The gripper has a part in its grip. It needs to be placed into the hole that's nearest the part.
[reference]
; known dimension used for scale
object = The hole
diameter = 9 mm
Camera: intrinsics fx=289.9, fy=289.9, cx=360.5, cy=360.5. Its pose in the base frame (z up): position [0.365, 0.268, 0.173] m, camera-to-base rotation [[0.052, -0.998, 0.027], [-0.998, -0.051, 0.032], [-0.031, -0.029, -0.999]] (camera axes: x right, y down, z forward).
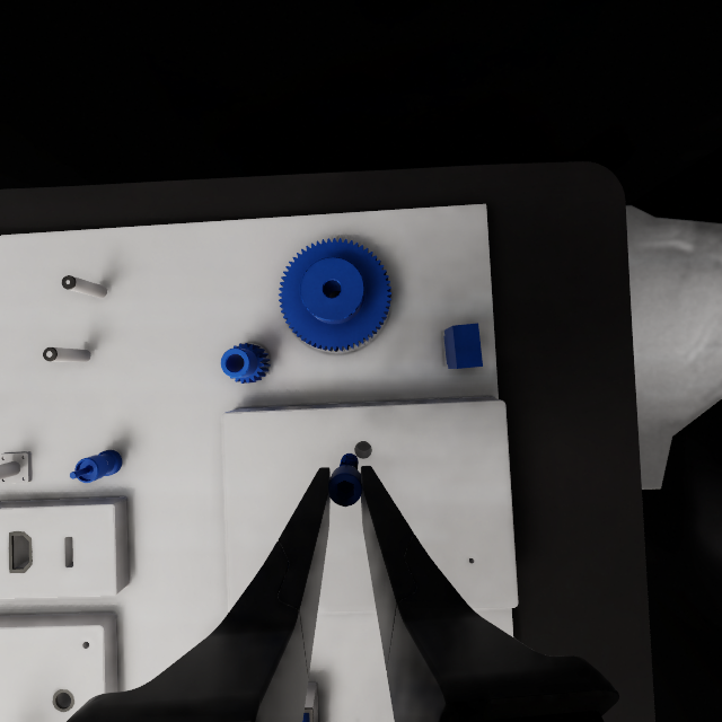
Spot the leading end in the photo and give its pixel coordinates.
(349, 461)
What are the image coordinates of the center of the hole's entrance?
(363, 449)
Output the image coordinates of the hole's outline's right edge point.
(371, 451)
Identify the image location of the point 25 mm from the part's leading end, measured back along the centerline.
(345, 486)
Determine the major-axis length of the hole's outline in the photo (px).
17 px
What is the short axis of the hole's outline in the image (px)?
17 px
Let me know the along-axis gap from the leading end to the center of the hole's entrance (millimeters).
17 mm
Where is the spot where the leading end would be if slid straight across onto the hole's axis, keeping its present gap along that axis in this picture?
(362, 459)
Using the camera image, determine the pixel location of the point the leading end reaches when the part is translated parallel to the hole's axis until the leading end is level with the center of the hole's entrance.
(351, 451)
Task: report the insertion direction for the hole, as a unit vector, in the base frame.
[0.00, 0.00, -1.00]
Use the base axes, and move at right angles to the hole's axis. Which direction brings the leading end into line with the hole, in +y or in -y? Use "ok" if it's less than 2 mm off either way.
-y
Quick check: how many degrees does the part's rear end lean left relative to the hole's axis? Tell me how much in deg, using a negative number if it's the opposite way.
-1
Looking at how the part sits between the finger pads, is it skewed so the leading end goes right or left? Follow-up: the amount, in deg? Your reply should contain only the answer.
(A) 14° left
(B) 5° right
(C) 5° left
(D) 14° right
B
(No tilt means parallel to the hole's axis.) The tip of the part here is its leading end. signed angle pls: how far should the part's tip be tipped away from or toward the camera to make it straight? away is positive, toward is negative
+4°
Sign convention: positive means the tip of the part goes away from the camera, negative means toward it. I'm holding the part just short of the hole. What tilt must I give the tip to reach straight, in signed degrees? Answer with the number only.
4
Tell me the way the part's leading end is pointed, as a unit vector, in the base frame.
[0.06, 0.01, -1.00]
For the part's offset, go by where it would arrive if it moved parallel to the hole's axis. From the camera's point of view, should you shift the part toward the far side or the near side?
The near side
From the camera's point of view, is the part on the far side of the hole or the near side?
The far side
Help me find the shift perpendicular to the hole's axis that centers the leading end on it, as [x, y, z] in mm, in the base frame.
[1.1, -6.0, 0.0]
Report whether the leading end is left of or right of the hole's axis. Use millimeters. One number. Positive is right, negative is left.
-6
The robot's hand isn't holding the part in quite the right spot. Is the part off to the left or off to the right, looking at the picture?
It's off to the left.
